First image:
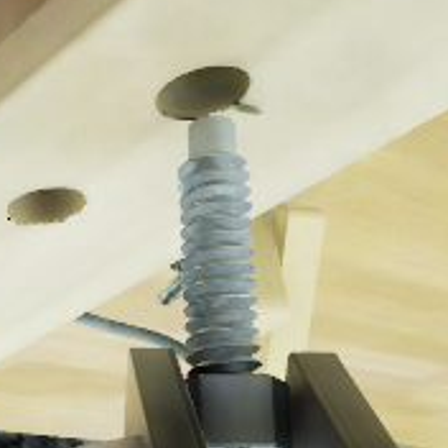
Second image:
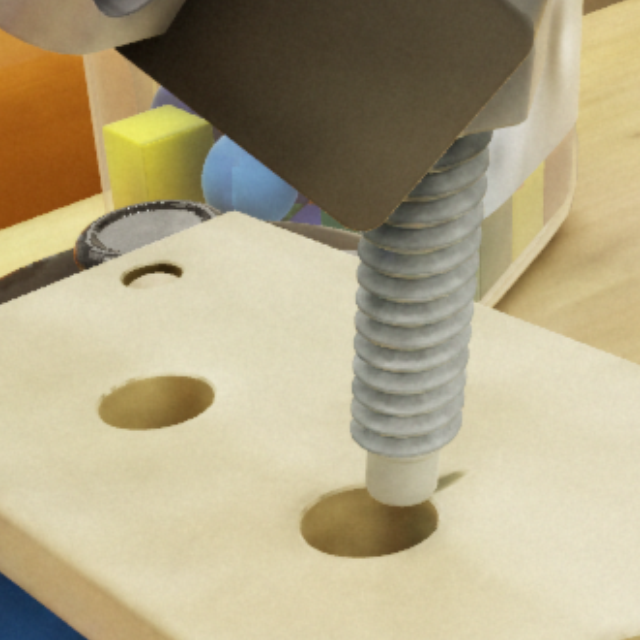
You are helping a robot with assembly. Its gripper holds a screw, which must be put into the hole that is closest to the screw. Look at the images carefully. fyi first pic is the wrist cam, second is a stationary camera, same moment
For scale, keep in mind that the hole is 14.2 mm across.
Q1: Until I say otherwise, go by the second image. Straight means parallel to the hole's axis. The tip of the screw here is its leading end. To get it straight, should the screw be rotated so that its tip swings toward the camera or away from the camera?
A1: Toward the camera

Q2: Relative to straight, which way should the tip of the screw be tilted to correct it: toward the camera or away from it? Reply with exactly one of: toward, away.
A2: toward

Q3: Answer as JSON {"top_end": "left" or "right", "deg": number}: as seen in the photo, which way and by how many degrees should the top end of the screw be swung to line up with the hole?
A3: {"top_end": "left", "deg": 5.0}

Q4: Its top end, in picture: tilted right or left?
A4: right

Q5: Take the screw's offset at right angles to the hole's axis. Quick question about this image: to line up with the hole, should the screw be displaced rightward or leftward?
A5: It should be displaced leftward.
